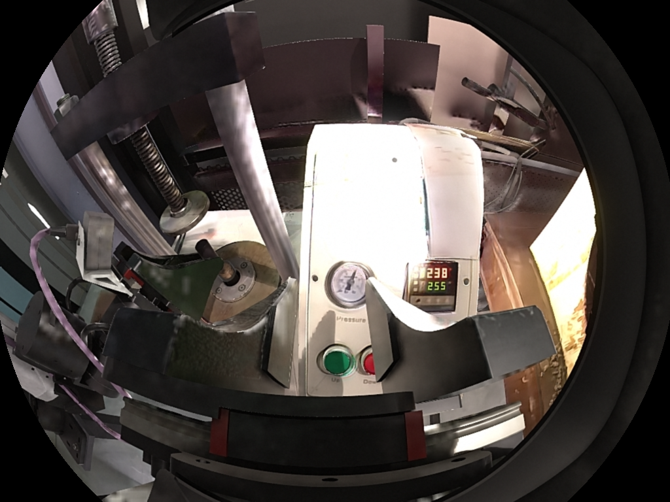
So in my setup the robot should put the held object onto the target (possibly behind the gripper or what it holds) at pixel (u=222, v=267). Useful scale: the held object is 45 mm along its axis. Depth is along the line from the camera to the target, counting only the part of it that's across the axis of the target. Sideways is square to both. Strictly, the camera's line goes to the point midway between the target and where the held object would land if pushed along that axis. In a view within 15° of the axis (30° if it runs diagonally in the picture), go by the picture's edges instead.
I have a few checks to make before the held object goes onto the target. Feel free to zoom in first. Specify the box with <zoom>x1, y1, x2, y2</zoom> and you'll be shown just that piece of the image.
<zoom>180, 190, 280, 290</zoom>
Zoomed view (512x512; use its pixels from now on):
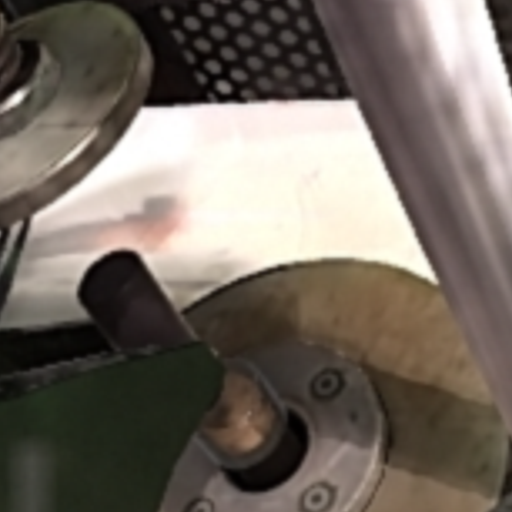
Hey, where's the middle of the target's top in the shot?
(219, 395)
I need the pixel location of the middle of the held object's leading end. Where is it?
(195, 394)
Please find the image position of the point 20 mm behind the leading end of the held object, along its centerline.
(157, 344)
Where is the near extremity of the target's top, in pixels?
(241, 422)
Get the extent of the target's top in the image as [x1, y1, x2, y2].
[178, 356, 260, 436]
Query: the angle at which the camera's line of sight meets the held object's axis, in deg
50
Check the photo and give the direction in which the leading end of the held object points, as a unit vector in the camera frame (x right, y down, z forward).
[0.12, 0.64, 0.76]
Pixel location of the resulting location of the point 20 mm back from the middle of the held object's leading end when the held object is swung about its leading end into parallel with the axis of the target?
(159, 349)
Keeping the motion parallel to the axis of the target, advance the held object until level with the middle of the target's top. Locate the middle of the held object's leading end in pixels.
(204, 406)
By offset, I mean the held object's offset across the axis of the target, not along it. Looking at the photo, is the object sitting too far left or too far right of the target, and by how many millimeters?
Too far left, 4.7 mm
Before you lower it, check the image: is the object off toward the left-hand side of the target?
Yes
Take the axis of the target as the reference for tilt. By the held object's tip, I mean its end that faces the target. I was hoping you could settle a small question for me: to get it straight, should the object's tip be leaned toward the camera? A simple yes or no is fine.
No
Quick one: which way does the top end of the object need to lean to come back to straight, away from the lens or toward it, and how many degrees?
Toward the lens, 6°
